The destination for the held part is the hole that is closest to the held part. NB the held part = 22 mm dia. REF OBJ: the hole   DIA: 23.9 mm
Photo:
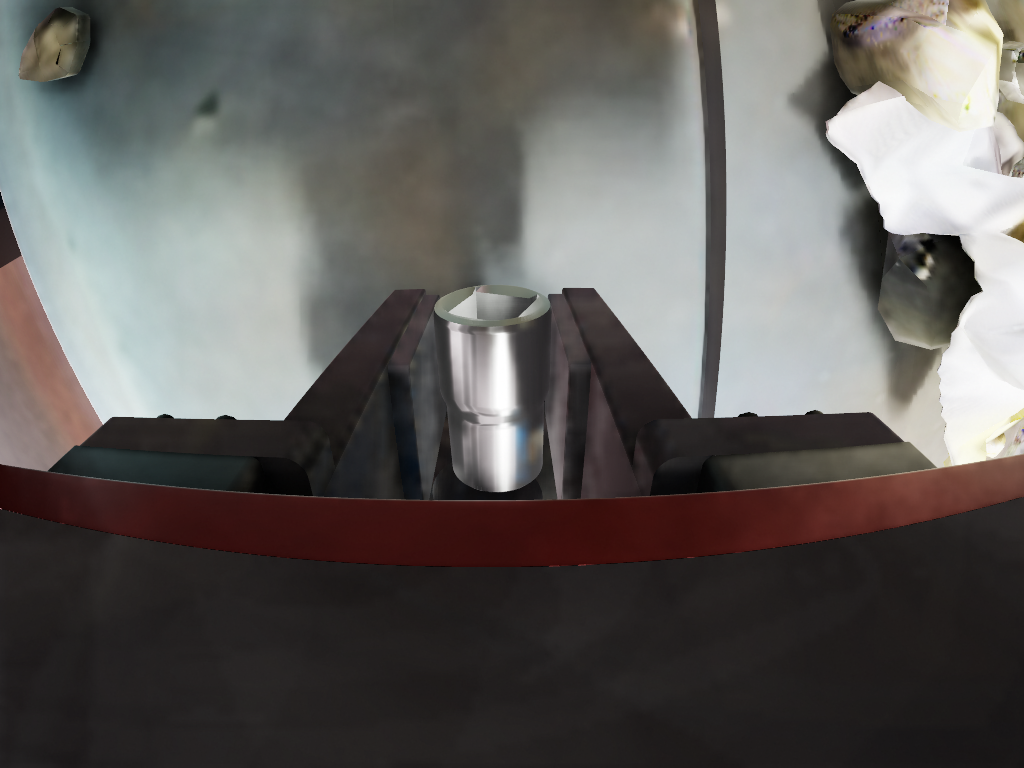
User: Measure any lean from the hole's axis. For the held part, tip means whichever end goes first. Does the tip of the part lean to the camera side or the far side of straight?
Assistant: It leans to the camera side, by 2.9°.

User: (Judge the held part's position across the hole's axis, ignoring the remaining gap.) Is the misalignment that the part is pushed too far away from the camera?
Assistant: Yes

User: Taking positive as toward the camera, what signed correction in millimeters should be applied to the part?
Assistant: +5.7 mm

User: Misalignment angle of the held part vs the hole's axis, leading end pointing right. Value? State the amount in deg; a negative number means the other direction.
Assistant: 8.3

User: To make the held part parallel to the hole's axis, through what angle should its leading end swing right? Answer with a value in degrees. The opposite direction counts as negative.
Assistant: -8.3
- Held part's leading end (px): [497, 464]
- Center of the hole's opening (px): [487, 492]
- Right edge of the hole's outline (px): [542, 499]
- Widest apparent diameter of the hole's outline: 111 px
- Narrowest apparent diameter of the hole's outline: 78 px
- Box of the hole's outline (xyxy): [432, 455, 542, 534]
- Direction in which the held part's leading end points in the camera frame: [0.01, 0.87, 0.49]
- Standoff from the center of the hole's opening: 0.32 cm
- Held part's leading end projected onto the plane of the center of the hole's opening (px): [496, 475]
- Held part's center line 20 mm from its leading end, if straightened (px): [508, 390]
